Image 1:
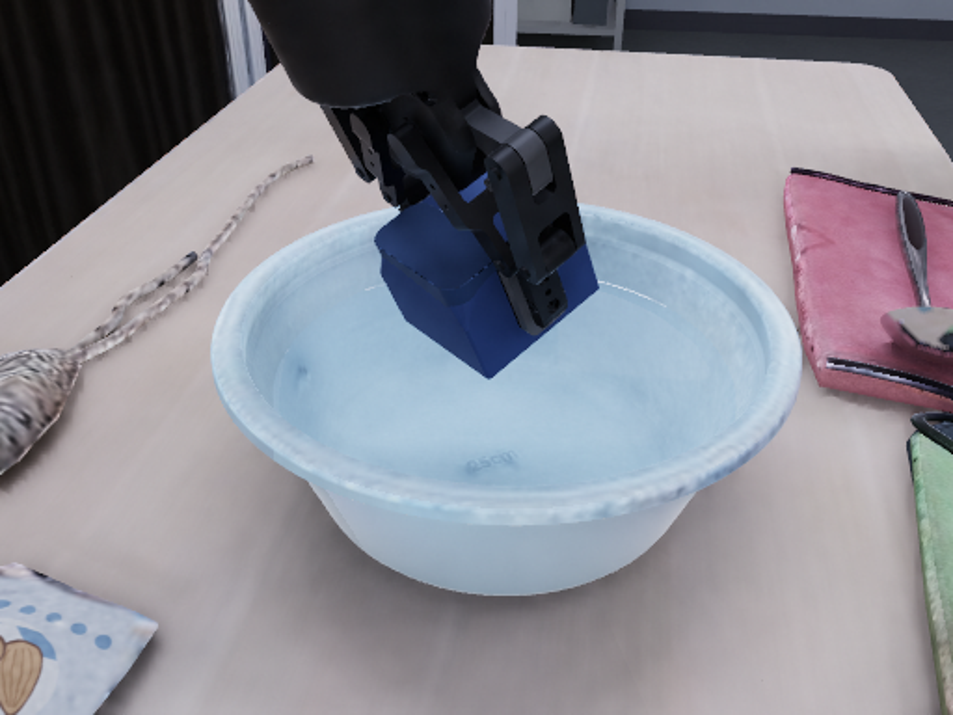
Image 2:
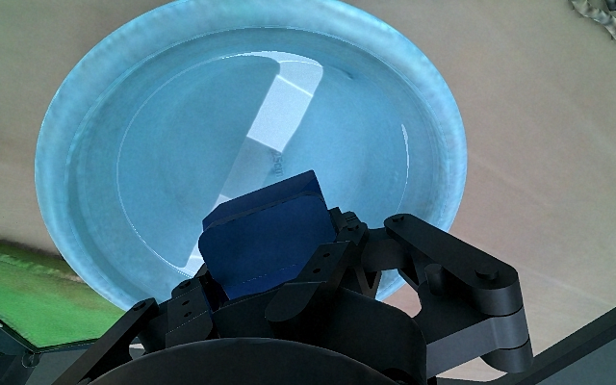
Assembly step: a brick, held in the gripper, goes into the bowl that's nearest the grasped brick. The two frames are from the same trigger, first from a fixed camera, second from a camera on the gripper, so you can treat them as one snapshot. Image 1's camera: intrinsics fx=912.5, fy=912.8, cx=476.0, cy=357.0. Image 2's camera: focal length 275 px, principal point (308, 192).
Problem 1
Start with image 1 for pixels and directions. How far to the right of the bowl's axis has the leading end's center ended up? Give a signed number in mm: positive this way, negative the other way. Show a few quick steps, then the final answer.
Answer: Leading end at (499, 304), bowl at (504, 337)
Gap along the axis ≈ 16.3 mm
Pushed straight in, it lands at (498, 335)
Its miss has a component of 5.3 px left
Scale that way ≈ 2.17 px/mm
Offset = 5.3 / 2.17 = 2.4 mm
=> -2.4
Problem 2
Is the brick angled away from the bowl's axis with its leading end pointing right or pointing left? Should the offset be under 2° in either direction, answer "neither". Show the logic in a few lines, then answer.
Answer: Leading end at (499, 304)
30 mm back along its center line: (479, 257)
If it were straight, that would be at (500, 245)
The difference has a component of 20.6 px left
At about 2.32 px/mm, that's 20.6 / 2.32 = 8.9 mm
Its back end leans asin(8.9 / 30) = 17° that way, so its leading end points right
=> right
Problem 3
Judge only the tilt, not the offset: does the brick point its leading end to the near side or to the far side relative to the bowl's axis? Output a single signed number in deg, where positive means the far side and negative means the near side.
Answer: 15
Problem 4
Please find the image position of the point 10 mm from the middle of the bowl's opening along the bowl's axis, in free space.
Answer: (504, 318)
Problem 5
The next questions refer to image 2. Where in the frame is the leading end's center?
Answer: (282, 233)
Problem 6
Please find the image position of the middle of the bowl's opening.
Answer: (277, 220)
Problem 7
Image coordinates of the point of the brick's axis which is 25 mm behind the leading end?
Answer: (280, 250)
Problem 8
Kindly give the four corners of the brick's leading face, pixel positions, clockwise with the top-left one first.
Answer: (215, 203), (313, 168), (345, 261), (255, 292)
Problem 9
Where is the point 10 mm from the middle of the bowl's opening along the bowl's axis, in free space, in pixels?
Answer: (278, 229)
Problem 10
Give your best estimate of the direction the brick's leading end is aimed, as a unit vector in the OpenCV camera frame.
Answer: [-0.04, -0.22, 0.98]
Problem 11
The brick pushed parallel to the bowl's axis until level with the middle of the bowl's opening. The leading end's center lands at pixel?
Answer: (280, 217)
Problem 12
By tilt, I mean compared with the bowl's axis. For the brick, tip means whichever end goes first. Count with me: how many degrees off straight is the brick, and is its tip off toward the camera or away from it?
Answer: 22 degrees, away from the camera.
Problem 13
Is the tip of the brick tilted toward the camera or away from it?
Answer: away
